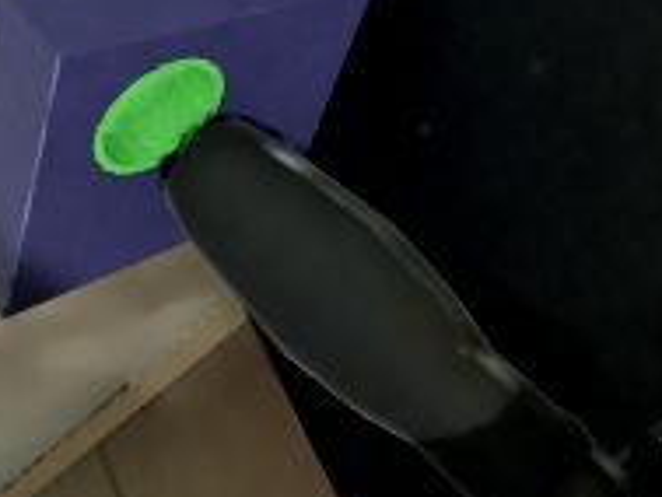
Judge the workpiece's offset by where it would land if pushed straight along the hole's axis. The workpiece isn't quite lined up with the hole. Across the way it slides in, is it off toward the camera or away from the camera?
away
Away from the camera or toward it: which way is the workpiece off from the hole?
away
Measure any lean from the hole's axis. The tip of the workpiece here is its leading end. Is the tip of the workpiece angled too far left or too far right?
Too far left
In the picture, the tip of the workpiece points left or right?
left
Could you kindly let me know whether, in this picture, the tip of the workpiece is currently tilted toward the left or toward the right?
The tip is tilted toward the left.
